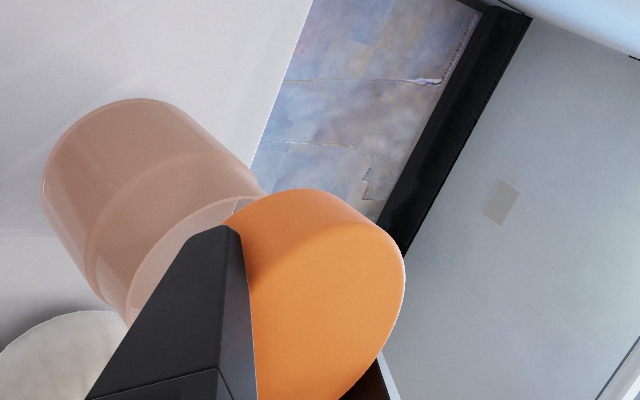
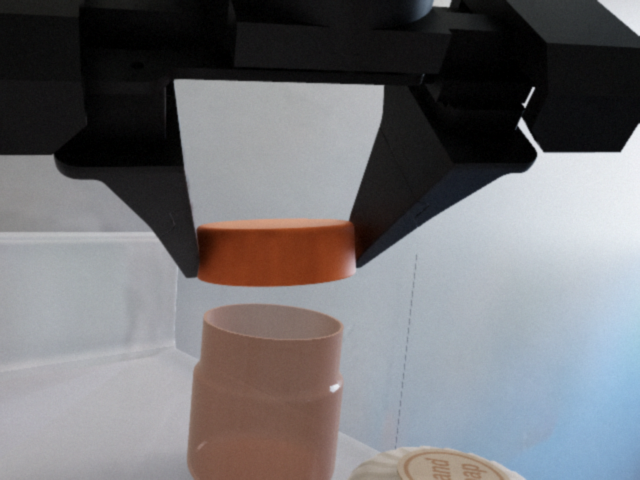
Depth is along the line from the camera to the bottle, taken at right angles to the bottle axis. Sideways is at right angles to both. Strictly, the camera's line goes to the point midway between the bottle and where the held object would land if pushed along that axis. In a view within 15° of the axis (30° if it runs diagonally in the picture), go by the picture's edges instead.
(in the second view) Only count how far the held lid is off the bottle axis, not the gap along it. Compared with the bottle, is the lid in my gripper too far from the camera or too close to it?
It's too far from the camera.

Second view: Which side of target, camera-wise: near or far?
Far.

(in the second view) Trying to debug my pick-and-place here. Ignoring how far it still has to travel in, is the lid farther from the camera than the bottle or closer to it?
Farther

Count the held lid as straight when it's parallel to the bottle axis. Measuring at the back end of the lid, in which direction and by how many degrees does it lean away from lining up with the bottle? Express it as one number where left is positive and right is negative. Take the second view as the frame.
+6.7°

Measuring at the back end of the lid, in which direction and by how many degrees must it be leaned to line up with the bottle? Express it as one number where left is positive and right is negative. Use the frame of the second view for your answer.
-6.7°
